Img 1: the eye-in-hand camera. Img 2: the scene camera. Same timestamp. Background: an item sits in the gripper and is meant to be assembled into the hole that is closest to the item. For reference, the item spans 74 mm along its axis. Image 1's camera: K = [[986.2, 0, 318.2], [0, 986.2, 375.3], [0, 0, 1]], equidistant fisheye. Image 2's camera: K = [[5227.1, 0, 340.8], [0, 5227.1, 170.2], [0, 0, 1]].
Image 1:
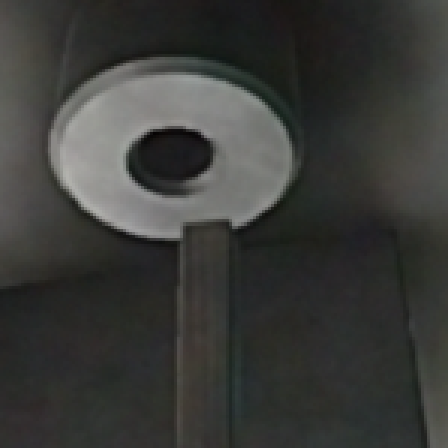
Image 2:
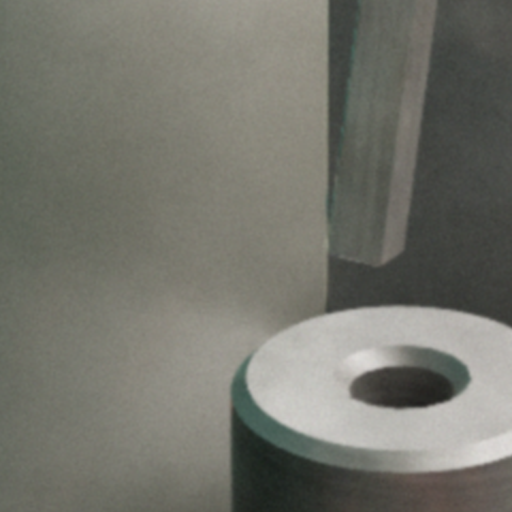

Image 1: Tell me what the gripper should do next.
Swing the item's rear end 11° toward the viewer, pivoting on its leading end. Shift the item 6.0 mm to the left. Then push it straight in.
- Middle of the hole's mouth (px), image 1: (175, 163)
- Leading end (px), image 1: (210, 231)
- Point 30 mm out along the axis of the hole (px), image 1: (171, 301)
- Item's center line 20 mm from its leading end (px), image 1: (210, 344)
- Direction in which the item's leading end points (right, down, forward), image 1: [-0.04, -0.93, 0.36]
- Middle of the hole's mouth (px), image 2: (402, 376)
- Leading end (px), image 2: (364, 254)
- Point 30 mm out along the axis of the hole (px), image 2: (404, 165)
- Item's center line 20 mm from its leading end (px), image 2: (384, 104)
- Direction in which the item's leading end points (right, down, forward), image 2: [-0.13, 0.95, 0.28]
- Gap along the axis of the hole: 15.7 mm
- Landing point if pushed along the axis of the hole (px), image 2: (363, 364)
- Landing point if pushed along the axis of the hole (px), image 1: (210, 162)
